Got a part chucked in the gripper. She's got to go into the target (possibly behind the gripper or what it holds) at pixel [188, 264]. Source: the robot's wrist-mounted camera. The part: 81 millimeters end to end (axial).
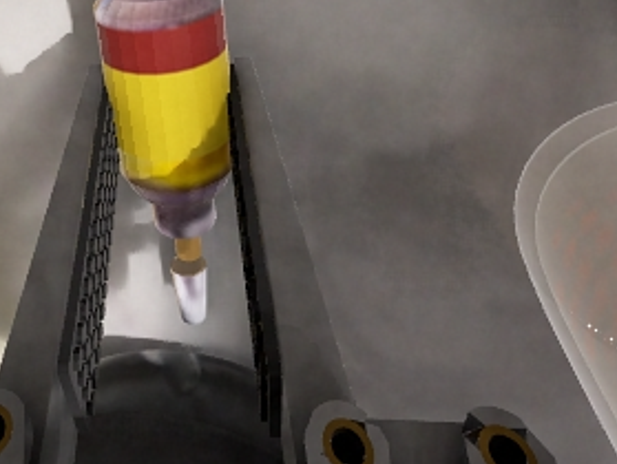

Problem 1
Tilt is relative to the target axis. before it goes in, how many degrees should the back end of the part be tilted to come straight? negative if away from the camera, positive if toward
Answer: -7°
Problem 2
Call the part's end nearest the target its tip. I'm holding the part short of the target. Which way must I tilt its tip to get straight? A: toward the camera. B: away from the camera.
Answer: A
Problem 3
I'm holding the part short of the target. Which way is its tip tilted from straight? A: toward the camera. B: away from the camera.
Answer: B
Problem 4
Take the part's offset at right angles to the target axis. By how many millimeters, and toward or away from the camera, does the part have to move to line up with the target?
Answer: 4.4 mm away from the camera.
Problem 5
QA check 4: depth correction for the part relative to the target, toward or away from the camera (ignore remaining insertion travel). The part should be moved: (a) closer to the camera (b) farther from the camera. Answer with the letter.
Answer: b
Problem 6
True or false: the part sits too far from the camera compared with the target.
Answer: False
